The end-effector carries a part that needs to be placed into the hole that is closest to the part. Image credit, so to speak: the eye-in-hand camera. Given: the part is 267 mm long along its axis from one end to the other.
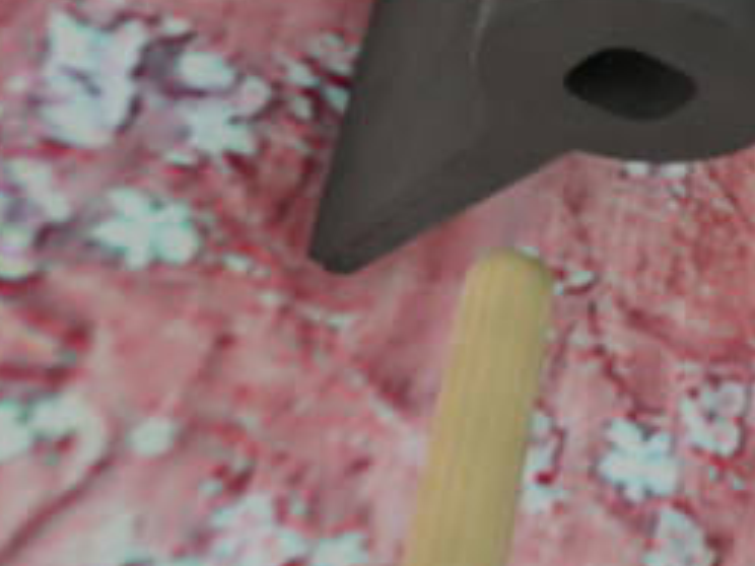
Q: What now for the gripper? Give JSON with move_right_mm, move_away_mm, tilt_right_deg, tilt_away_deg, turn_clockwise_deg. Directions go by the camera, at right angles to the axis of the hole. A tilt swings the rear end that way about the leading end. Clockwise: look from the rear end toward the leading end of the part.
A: {"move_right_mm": 6.8, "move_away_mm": -2.5, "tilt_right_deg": 0, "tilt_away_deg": 8, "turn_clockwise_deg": 0}
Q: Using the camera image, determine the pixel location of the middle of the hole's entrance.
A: [630, 85]
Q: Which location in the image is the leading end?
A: [515, 259]
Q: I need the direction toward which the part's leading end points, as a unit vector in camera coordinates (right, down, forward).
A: [0.18, -0.84, 0.52]
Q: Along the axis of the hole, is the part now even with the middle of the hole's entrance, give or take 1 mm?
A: No
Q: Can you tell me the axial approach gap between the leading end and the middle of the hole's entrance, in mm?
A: 16.5 mm
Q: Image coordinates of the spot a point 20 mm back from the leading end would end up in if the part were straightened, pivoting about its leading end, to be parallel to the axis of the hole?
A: [469, 494]
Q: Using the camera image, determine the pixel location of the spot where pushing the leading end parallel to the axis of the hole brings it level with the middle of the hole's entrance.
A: [548, 87]
